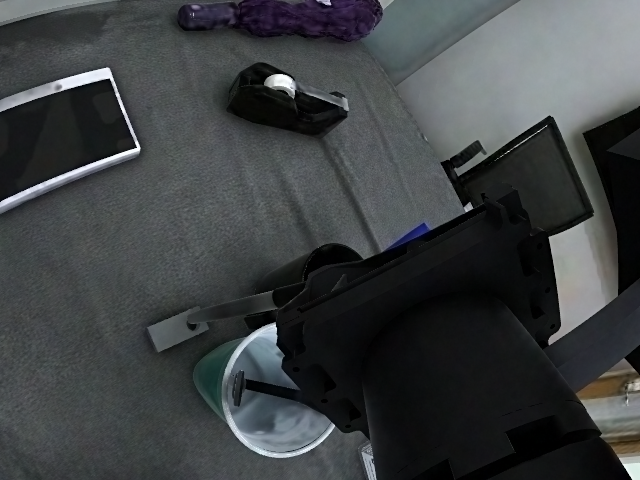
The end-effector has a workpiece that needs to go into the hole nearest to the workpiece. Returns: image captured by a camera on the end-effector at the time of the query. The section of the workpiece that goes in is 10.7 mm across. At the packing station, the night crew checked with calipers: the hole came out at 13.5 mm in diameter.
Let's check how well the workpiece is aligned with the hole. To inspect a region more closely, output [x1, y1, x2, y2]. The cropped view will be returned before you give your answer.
[130, 270, 230, 370]
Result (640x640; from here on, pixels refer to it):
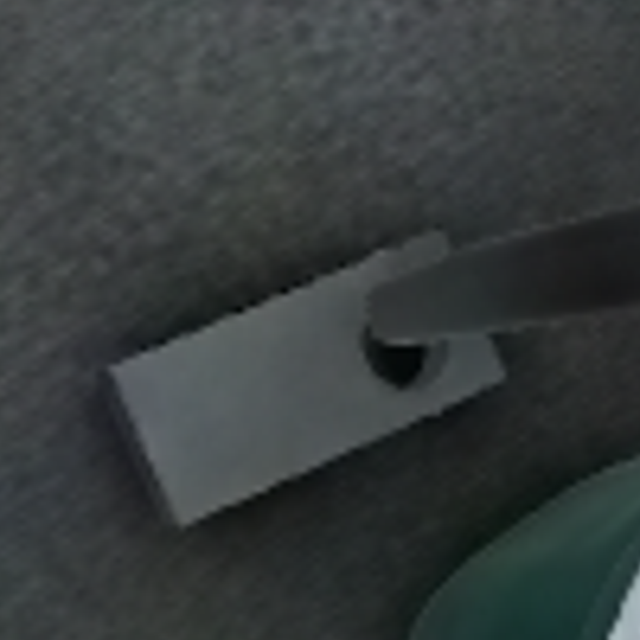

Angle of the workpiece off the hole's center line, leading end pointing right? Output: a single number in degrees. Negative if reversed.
-19

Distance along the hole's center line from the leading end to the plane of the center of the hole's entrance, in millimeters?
Hard to tell from nearly end-on: roughly 0 to 30 mm. A side view would settle it.
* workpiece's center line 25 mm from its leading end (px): [491, 286]
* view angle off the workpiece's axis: 35°
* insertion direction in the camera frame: [-0.58, 0.27, 0.77]
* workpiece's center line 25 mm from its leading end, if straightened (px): [432, 302]

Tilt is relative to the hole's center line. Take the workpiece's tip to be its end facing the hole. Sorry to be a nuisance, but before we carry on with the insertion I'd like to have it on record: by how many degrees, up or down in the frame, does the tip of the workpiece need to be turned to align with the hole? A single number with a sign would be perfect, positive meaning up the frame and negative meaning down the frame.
+7°

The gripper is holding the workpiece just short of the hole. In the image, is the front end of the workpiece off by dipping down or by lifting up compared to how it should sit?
down
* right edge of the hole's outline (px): [450, 347]
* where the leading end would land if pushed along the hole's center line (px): [370, 318]
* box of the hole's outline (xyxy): [361, 295, 449, 389]
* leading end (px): [387, 314]

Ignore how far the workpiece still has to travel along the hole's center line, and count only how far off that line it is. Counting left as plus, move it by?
-5.5 mm

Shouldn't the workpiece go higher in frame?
No

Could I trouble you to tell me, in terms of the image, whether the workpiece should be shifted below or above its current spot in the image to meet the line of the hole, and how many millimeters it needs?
Below, 2.8 mm
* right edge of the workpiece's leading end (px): [414, 320]
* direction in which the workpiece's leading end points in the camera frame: [-0.81, 0.31, 0.50]
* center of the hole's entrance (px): [405, 342]
